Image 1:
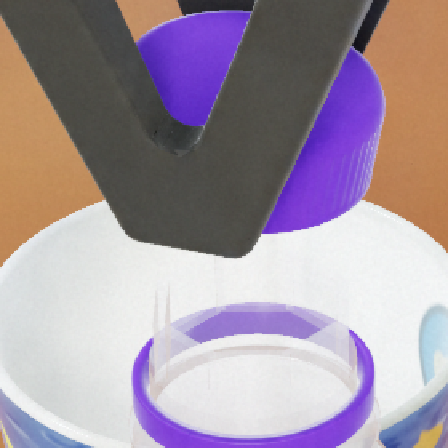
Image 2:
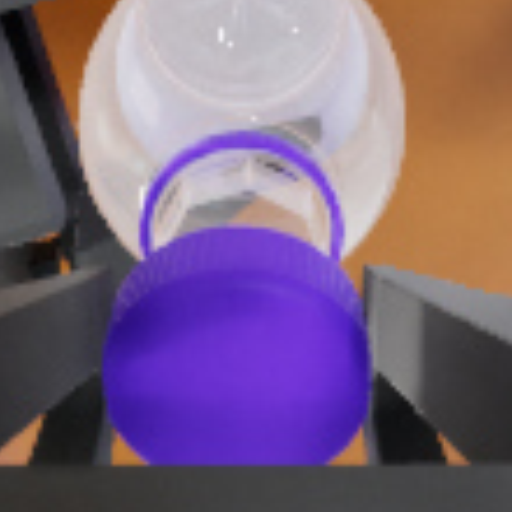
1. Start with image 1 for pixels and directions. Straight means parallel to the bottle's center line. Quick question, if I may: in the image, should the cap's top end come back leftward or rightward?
It should come back 7° leftward.
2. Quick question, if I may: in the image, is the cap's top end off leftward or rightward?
It is off 7° rightward.
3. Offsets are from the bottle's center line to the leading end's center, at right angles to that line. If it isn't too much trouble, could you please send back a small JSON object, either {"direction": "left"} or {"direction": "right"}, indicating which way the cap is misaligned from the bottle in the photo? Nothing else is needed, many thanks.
{"direction": "left"}
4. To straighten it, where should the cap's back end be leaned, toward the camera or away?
It should be leaned away from the camera.
